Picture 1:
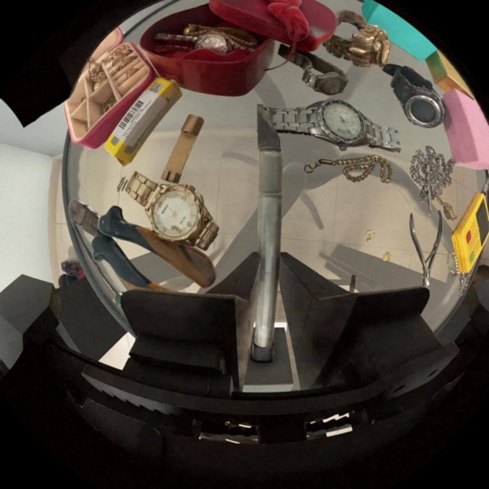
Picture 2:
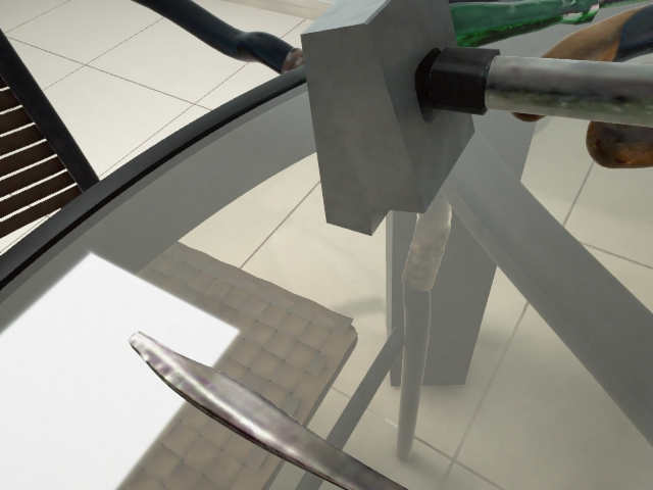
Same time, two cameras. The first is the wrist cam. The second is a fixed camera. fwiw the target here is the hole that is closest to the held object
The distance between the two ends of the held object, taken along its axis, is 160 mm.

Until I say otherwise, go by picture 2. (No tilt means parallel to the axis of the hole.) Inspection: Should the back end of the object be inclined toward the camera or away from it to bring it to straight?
The back end should be inclined 6° toward the camera.

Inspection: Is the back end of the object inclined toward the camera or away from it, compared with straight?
The back end is inclined 6° away from the camera.

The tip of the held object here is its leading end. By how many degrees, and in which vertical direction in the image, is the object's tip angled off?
9° up

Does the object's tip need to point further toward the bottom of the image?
Yes

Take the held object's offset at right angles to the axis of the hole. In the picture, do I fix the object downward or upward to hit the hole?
Fix it downward in the picture.

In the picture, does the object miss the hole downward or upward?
It misses upward in the picture.
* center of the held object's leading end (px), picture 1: (262,354)
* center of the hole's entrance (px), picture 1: (262,353)
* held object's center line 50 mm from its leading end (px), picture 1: (266,297)
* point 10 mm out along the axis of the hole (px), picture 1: (263,346)
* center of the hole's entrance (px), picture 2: (432,85)
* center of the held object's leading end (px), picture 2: (437,78)
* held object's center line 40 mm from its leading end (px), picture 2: (607,92)
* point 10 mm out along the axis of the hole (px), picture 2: (468,83)
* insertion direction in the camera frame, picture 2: [-0.78, -0.13, 0.61]
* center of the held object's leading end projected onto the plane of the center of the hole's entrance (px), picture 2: (431,78)
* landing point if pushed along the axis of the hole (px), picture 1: (262,356)
